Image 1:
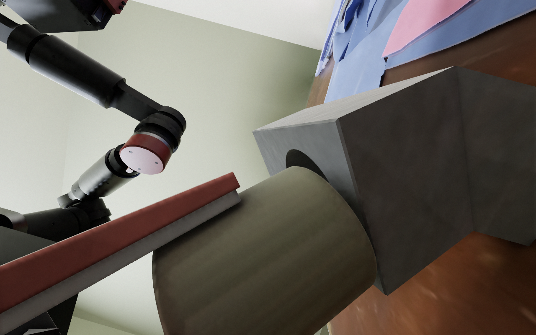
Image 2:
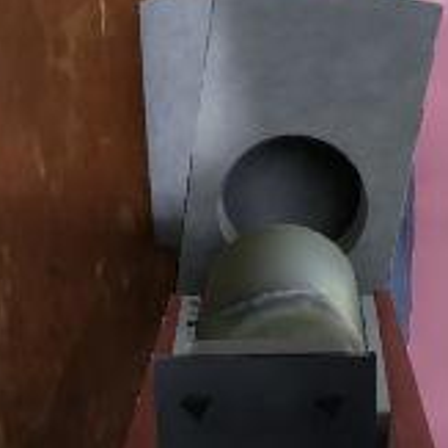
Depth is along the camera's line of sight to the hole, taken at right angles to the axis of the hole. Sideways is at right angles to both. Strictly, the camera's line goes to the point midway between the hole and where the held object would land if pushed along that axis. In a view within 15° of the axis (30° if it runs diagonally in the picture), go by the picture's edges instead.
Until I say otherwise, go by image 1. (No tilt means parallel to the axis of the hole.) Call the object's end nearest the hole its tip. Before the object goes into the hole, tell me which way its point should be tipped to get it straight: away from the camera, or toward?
Toward

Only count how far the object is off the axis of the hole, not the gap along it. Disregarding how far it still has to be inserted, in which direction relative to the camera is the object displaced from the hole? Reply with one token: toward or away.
toward

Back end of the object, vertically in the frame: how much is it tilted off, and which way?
2°, down

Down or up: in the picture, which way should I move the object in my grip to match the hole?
up
